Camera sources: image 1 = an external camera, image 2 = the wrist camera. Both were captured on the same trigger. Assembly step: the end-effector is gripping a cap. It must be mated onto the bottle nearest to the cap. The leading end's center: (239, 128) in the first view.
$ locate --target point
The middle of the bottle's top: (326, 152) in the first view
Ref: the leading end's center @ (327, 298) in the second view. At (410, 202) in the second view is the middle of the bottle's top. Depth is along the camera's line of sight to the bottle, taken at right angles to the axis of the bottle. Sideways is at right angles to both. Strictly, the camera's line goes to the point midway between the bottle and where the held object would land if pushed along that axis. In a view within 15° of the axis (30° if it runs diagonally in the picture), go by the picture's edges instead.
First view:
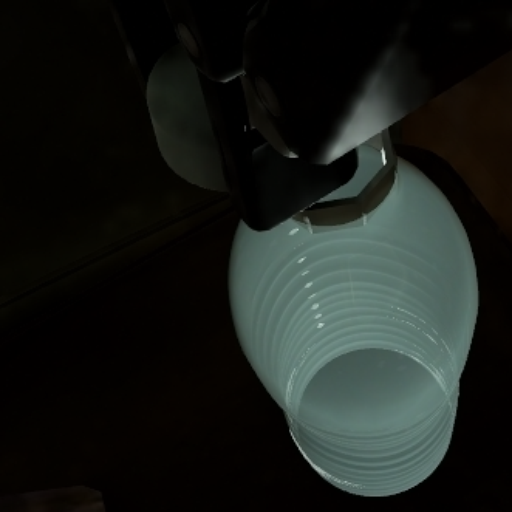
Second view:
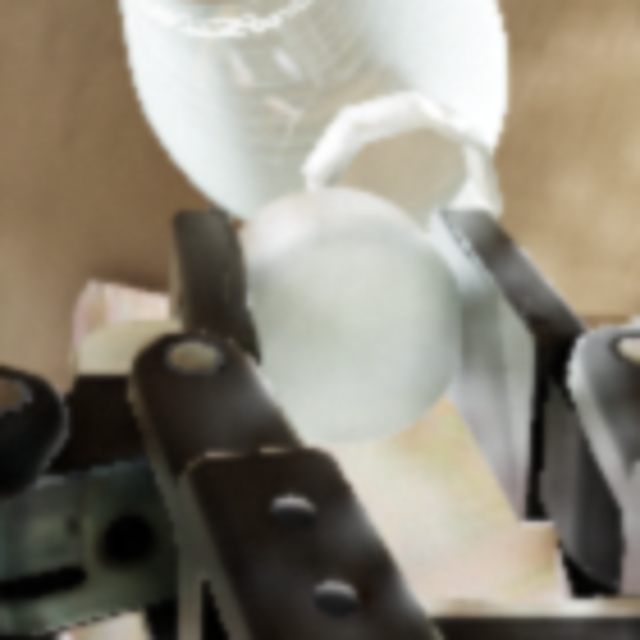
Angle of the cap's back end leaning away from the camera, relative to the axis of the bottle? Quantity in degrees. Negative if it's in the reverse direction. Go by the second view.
-9
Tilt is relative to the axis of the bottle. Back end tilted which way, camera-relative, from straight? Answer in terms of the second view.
Toward the camera.
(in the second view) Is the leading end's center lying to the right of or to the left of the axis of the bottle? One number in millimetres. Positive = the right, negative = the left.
-15
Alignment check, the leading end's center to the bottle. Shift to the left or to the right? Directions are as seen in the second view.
Right
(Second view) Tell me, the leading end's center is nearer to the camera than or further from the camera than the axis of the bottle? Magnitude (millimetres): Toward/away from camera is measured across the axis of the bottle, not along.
Further, 4 mm
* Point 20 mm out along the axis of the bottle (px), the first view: (313, 76)
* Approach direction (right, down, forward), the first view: [0.18, 0.40, 0.90]
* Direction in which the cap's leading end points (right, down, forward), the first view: [0.06, 0.51, 0.86]
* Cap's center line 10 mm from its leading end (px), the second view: (343, 329)
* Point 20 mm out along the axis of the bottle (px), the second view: (458, 281)
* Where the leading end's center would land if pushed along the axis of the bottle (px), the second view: (319, 278)
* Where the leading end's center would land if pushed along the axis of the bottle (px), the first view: (244, 145)
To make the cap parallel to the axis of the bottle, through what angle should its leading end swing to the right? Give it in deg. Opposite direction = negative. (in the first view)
8
